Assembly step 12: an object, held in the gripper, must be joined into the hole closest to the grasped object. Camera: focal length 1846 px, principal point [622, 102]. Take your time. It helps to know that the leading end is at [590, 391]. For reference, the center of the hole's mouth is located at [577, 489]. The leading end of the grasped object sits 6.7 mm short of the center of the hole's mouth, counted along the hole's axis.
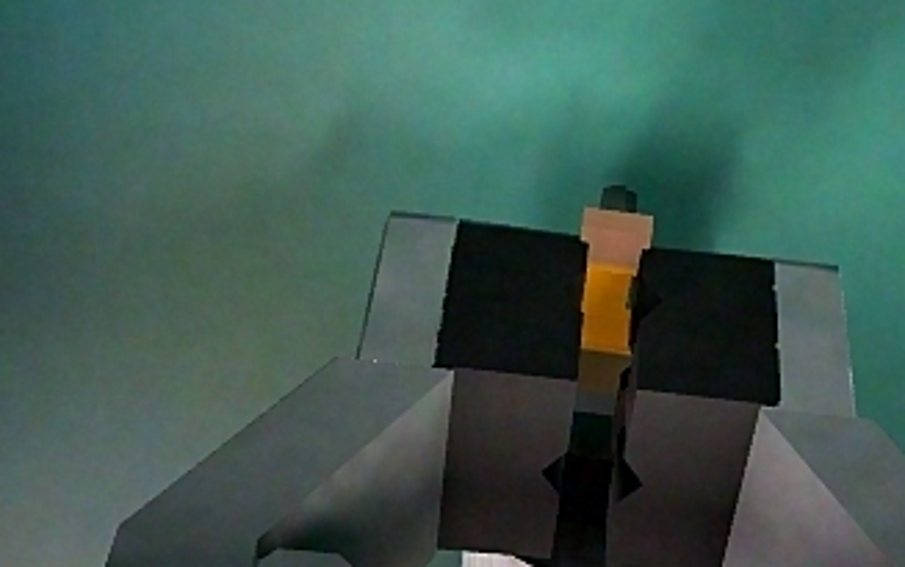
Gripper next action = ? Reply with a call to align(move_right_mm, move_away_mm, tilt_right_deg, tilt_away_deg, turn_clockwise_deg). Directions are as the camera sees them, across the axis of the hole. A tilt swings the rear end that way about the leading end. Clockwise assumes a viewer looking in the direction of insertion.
align(0.2, -4.1, 0, 0, 2)

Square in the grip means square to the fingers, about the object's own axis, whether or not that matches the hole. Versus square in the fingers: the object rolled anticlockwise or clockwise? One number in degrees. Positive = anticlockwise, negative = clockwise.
-1
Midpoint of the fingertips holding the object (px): [603, 292]
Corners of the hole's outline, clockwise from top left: [540, 455], [621, 468], [614, 524], [531, 511]
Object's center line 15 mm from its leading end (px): [613, 251]
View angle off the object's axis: 42 deg
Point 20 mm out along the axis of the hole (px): [606, 311]
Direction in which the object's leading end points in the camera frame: [-0.12, 0.76, 0.63]
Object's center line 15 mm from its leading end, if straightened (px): [613, 252]
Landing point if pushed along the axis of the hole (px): [581, 447]
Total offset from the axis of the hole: 0.41 cm
